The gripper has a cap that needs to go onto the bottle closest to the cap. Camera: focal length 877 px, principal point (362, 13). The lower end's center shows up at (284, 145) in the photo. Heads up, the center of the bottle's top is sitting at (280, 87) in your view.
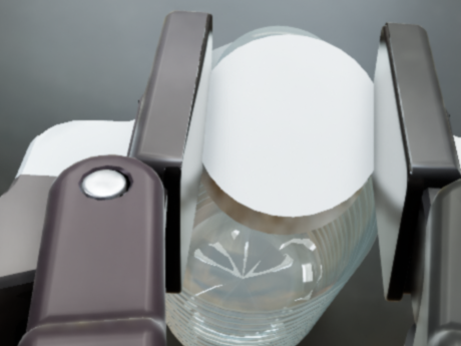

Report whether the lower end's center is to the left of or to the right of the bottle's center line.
right
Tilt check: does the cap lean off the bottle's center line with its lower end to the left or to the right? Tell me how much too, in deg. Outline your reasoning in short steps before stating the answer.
Lower end at (284, 145)
10 mm back along its center line: (289, 125)
If it were straight, that would be at (289, 124)
The difference has a component of 0.0 px to the left
At about 6.4 px/mm, that's 0.0 / 6.4 = 0.0 mm
Its back end leans asin(0.0 / 10) = 0° that way
Answer: 0°
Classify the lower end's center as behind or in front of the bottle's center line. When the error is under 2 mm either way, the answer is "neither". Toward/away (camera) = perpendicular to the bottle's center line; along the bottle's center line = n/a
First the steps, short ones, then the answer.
Lower end at (284, 145), bottle at (280, 87)
Gap along the axis ≈ 7.8 mm
Pushed straight on, it lands at (281, 160)
Its miss has a component of 70.9 px toward the viewer
Scale that way ≈ 5.32 px/mm
Offset = 70.9 / 5.32 = 13.3 mm
Answer: in front
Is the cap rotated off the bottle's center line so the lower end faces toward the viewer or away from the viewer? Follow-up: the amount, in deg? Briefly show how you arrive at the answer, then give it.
If it were straight, the cap would be seen about 19° from end-on
It's seen about 19° from end-on
Its back end leans 19 - 19 = 0°
Answer: 0°
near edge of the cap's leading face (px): (266, 233)
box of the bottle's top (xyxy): [210, 25, 349, 154]
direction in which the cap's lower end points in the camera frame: [-0.15, 0.45, 0.88]
